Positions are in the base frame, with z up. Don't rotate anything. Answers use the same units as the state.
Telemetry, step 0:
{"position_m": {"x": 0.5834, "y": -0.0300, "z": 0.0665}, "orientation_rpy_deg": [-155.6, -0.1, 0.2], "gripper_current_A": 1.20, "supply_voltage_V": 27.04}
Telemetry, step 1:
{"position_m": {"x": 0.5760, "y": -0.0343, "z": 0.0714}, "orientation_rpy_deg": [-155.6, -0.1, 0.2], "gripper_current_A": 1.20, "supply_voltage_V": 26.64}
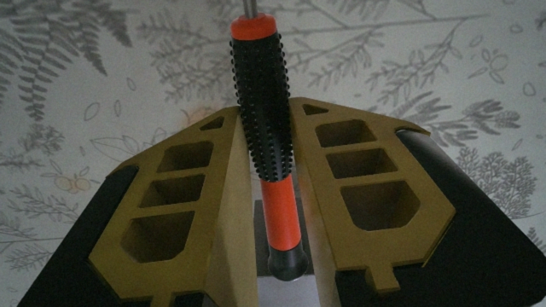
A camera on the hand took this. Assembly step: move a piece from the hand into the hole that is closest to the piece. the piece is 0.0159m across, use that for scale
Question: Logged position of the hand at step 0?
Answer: {"x": 0.5834, "y": -0.0300, "z": 0.0665}
